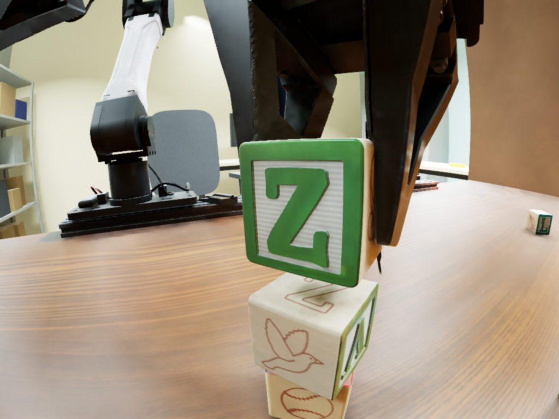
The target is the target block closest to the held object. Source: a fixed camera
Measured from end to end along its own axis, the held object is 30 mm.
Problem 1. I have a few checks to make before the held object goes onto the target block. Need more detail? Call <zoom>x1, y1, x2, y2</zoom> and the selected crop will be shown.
<zoom>120, 80, 440, 400</zoom>
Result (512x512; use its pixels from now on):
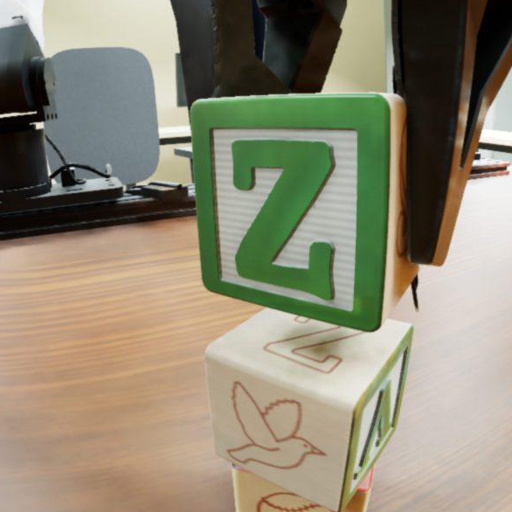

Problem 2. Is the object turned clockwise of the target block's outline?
No.

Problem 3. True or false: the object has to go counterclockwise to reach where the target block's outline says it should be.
False.

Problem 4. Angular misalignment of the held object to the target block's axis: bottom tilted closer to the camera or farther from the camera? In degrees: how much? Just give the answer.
farther, 0.6 degrees

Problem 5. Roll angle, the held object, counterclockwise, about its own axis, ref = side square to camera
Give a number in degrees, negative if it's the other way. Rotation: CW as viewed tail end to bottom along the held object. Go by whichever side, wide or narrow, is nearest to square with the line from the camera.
-25.0

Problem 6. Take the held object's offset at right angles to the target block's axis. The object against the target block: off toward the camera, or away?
toward the camera

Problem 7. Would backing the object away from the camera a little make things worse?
No

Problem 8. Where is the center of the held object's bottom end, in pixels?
(325, 276)

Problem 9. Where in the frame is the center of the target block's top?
(315, 336)

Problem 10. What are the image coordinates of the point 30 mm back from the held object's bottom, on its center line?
(324, 98)

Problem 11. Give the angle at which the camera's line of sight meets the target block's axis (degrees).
59.3 degrees

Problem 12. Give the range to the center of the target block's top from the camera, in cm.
8.2 cm

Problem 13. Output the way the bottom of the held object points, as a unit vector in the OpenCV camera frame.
[0.04, 0.97, 0.24]

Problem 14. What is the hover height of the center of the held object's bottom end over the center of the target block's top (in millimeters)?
13.2 mm

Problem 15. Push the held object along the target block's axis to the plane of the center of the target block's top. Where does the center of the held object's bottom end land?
(322, 342)

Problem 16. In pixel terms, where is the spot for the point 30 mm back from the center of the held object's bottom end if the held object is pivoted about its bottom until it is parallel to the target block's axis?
(327, 98)
